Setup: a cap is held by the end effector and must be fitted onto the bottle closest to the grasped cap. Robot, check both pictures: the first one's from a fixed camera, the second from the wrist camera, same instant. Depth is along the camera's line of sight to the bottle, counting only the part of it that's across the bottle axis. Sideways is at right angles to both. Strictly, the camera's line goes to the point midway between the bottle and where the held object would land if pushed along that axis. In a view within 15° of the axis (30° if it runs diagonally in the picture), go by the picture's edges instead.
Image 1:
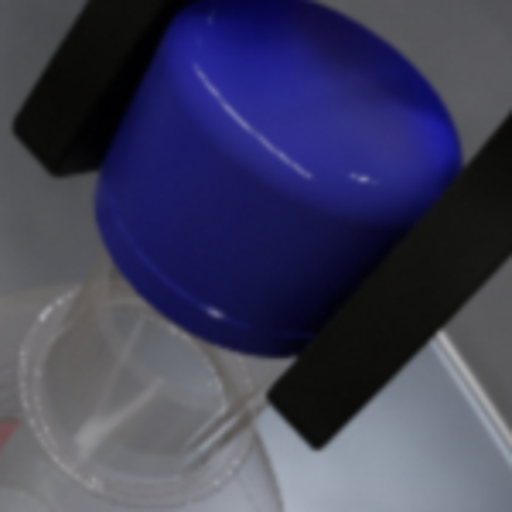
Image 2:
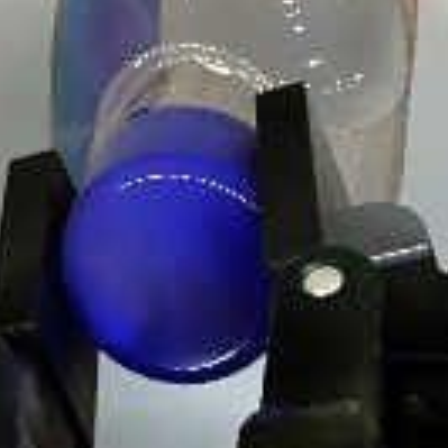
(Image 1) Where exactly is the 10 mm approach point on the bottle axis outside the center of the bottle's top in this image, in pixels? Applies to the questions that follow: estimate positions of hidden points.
[242, 253]

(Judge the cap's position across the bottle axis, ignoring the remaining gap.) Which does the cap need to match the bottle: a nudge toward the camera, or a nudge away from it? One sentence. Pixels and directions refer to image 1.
It needs a nudge toward the camera.

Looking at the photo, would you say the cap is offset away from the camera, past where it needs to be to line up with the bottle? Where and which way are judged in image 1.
Yes

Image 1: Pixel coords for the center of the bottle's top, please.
[204, 304]

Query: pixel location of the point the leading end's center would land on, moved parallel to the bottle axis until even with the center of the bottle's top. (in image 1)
[210, 268]

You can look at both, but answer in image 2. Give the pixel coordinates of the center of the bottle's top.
[170, 177]

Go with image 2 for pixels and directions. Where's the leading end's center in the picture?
[189, 213]

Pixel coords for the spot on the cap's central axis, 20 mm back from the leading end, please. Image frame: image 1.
[324, 92]

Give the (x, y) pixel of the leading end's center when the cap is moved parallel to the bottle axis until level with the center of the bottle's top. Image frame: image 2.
[197, 199]

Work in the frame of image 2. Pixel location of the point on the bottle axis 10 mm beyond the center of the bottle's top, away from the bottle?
[157, 197]

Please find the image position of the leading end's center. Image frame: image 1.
[234, 233]

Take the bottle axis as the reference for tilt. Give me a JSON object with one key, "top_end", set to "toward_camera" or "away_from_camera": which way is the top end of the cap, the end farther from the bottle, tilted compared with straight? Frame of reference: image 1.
{"top_end": "away_from_camera"}

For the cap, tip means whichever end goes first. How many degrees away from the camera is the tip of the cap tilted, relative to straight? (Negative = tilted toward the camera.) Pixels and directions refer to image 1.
-6°

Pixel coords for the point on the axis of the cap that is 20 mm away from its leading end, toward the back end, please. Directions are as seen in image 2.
[176, 271]

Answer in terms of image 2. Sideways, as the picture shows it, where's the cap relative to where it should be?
Too far right

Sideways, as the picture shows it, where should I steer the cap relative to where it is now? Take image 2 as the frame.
Further left
